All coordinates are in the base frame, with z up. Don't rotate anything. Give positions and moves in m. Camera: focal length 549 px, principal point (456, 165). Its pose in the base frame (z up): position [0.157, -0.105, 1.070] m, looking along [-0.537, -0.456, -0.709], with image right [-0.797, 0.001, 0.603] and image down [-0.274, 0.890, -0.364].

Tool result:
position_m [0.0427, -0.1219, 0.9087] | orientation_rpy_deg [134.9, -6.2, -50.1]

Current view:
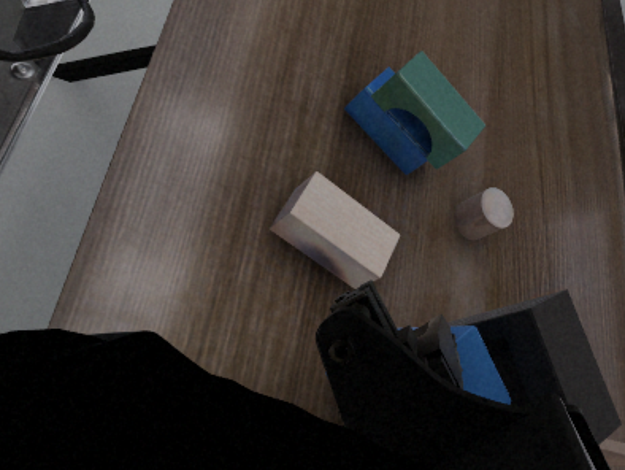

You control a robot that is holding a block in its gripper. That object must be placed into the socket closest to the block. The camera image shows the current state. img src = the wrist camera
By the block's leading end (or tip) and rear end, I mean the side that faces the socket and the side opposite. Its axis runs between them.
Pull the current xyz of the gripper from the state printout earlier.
[0.0427, -0.1219, 0.9087]
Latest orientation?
[134.9, -6.2, -50.1]
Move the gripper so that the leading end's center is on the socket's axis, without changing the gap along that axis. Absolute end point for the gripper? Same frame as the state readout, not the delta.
[0.0360, -0.1081, 0.9017]
